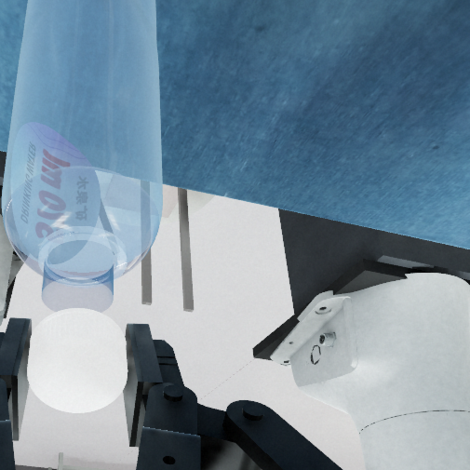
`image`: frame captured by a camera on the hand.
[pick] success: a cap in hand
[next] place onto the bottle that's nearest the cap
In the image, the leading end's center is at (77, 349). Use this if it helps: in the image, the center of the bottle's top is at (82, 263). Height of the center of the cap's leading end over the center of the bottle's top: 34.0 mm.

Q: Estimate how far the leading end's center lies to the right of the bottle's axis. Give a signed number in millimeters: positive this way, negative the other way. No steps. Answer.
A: 0
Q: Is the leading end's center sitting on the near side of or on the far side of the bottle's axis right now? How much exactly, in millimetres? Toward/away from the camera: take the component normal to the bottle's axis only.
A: 0 mm
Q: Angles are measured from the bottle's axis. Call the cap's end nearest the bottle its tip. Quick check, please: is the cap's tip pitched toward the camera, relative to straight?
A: No
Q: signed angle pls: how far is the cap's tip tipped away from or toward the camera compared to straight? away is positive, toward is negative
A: +26°
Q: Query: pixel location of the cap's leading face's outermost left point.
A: (29, 347)
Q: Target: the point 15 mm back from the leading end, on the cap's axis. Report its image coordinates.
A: (77, 378)
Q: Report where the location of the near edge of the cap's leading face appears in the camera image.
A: (79, 307)
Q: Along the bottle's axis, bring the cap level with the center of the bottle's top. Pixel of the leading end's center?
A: (81, 264)
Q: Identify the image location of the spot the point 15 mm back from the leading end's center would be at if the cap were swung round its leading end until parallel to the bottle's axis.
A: (75, 391)
